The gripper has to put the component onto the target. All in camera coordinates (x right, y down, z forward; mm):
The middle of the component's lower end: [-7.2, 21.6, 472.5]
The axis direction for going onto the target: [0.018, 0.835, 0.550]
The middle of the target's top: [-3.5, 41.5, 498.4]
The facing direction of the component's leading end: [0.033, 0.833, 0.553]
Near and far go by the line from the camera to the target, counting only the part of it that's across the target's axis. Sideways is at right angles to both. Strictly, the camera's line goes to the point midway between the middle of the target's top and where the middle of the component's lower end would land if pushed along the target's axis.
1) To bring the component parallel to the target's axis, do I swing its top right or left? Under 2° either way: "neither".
neither

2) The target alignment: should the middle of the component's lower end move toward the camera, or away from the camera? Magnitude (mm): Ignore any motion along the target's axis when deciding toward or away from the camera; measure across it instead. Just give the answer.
Away, 10.5 mm

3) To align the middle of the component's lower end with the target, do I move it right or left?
Right
